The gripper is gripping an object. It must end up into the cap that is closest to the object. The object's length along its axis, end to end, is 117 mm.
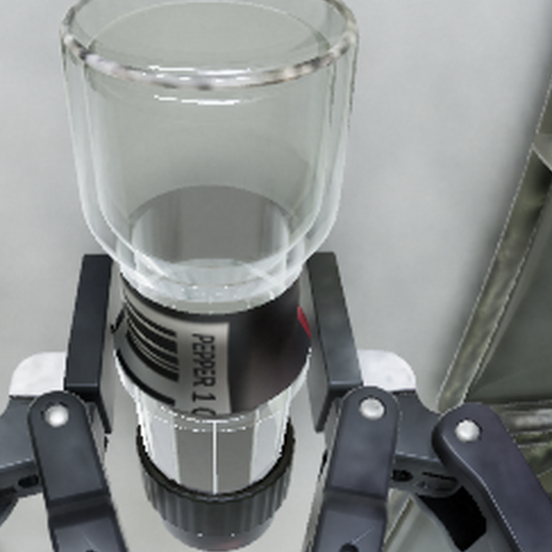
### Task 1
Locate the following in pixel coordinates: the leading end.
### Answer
(213, 434)
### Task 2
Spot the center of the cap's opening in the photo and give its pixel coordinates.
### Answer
(215, 434)
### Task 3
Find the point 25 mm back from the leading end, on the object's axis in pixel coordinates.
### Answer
(213, 379)
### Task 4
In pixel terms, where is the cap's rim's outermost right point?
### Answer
(288, 432)
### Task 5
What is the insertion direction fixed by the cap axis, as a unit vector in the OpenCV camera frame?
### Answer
[-0.01, 0.85, 0.53]
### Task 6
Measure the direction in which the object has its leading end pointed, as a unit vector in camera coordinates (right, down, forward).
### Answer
[-0.02, 0.81, 0.58]
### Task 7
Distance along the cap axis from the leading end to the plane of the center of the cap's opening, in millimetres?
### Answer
3.5 mm
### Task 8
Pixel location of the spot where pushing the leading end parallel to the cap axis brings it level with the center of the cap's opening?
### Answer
(213, 441)
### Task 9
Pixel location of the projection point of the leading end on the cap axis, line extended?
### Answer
(215, 427)
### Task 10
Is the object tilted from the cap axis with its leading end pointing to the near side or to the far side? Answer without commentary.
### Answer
Far side
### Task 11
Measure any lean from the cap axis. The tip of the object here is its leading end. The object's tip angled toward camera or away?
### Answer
away
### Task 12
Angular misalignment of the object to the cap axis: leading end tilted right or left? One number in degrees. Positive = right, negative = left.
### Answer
0
